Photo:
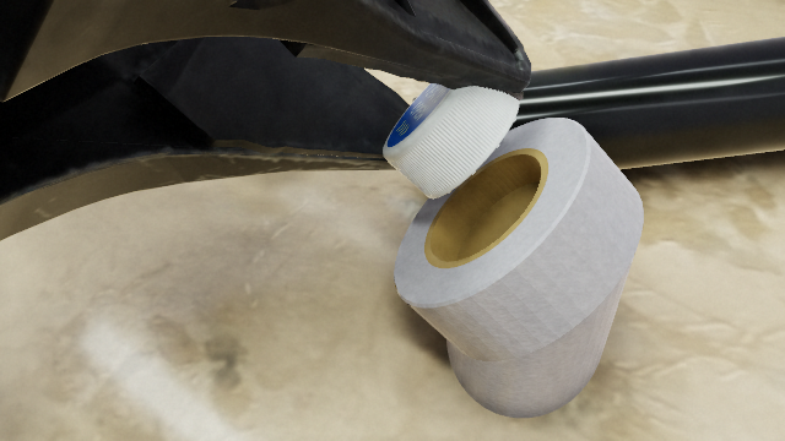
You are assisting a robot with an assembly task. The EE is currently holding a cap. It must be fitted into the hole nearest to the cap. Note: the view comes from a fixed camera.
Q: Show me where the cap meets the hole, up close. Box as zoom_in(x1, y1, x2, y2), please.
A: zoom_in(390, 0, 660, 270)
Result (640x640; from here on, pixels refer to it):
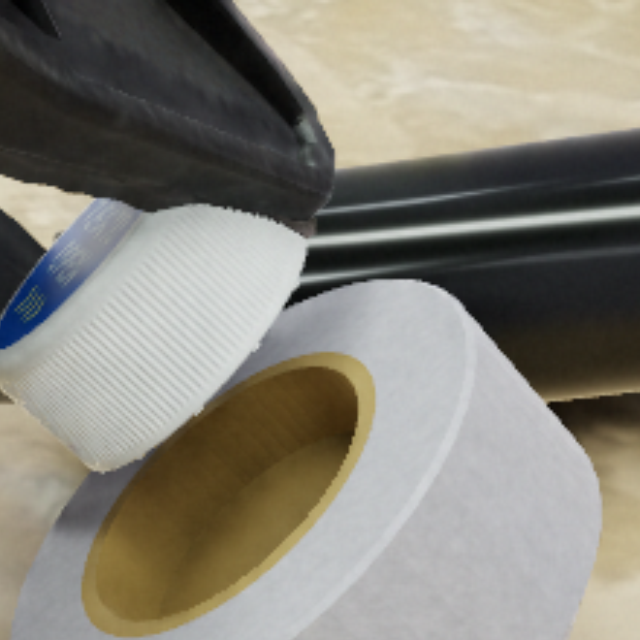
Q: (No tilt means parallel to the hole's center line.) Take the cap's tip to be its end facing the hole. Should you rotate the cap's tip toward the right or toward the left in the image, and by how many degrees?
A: Toward the left, 4°
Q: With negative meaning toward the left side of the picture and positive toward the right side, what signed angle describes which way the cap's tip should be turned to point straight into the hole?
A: -4°
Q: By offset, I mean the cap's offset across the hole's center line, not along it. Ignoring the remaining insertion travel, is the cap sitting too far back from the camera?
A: Yes.
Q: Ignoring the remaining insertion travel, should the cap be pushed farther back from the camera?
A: No.
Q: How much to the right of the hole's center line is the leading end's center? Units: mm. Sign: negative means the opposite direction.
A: 7.2
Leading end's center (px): (195, 352)
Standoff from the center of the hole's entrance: 8.2 mm
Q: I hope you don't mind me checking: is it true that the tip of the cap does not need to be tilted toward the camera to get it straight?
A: Yes
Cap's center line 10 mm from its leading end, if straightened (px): (128, 281)
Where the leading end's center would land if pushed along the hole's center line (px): (248, 408)
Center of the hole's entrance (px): (221, 490)
